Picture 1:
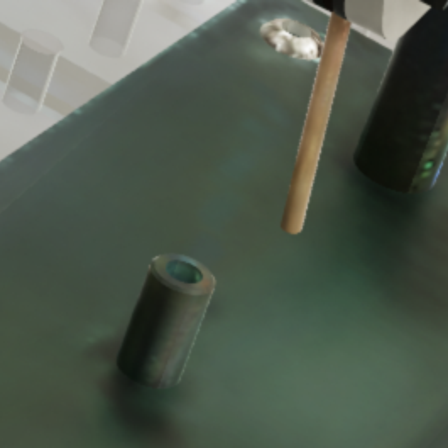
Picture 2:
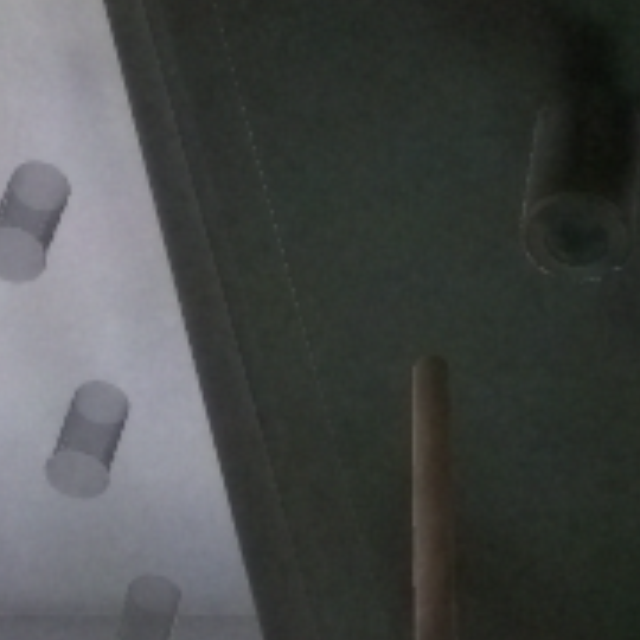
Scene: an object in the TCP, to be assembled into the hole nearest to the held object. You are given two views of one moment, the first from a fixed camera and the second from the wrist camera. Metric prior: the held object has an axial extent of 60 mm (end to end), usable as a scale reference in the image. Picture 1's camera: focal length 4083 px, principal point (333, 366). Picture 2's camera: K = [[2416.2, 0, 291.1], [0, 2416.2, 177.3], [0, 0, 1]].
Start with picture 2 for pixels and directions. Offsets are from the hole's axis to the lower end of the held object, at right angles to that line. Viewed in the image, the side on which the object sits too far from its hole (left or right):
Left
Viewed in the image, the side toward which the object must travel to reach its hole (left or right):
Right
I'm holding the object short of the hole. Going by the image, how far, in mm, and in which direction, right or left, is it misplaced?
8.6 mm, left
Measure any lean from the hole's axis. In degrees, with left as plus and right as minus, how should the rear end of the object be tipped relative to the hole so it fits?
+7.3°
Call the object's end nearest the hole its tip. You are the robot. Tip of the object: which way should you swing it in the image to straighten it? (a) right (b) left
a
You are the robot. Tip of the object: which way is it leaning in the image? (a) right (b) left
b
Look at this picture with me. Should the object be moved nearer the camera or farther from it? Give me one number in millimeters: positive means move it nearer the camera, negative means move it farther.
+4.6 mm
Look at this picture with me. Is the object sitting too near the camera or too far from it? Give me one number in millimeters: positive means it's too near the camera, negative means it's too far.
-4.6 mm
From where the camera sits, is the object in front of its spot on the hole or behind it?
behind
